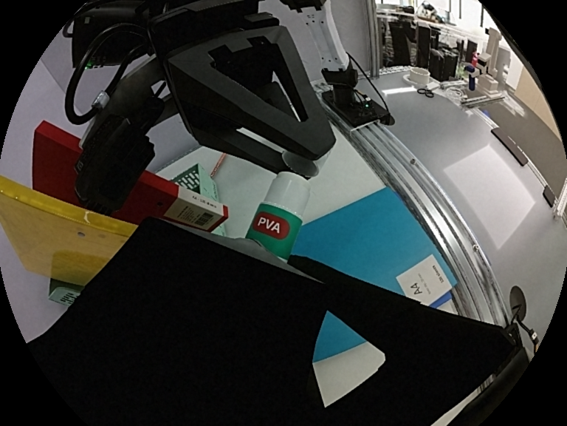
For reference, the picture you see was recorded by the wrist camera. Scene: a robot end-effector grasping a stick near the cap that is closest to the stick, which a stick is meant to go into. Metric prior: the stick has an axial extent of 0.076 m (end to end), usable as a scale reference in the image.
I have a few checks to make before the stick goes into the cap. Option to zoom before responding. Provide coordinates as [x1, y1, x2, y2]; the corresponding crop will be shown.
[210, 120, 370, 280]
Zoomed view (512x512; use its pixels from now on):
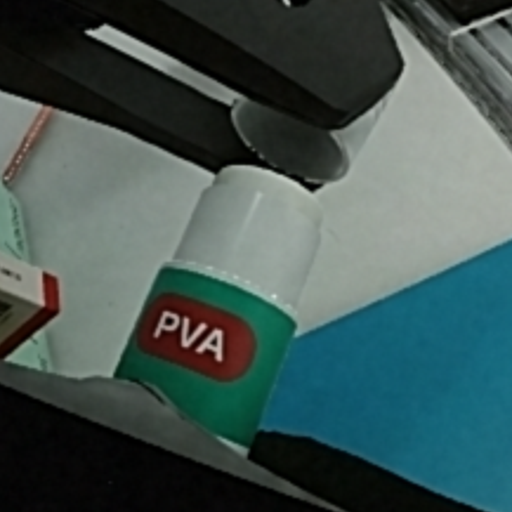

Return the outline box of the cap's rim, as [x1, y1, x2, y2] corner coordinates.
[236, 96, 343, 179]

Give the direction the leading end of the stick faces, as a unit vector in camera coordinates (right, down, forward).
[0.37, -0.90, 0.22]

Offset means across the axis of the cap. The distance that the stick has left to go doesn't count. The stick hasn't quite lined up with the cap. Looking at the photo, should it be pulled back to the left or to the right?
It should be pulled back to the left.

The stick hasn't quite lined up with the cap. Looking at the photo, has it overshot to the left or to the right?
It has overshot to the right.

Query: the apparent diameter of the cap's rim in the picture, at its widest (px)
121 px

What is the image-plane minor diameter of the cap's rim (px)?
61 px

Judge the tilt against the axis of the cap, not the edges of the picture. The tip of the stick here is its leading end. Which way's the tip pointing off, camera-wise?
Toward the camera.

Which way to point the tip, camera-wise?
Away from the camera.

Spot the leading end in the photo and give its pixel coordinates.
(271, 193)

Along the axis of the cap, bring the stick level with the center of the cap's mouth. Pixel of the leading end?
(304, 140)

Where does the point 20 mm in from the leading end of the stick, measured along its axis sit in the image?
(215, 327)

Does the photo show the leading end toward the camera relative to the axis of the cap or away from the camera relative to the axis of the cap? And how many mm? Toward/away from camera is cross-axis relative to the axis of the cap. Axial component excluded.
Toward, 2.3 mm

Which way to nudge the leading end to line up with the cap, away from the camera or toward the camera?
Away

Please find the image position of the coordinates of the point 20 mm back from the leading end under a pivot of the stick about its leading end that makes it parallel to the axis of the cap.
(195, 315)

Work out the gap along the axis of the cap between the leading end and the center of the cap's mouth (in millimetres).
10.0 mm

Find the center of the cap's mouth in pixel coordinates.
(288, 140)

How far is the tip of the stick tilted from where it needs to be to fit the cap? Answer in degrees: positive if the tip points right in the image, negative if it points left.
-9°

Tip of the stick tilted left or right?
Left

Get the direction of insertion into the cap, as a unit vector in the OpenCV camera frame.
[0.50, -0.82, 0.28]

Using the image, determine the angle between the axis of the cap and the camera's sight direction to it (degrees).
59 degrees

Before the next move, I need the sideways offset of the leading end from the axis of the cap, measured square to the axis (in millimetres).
3.0 mm
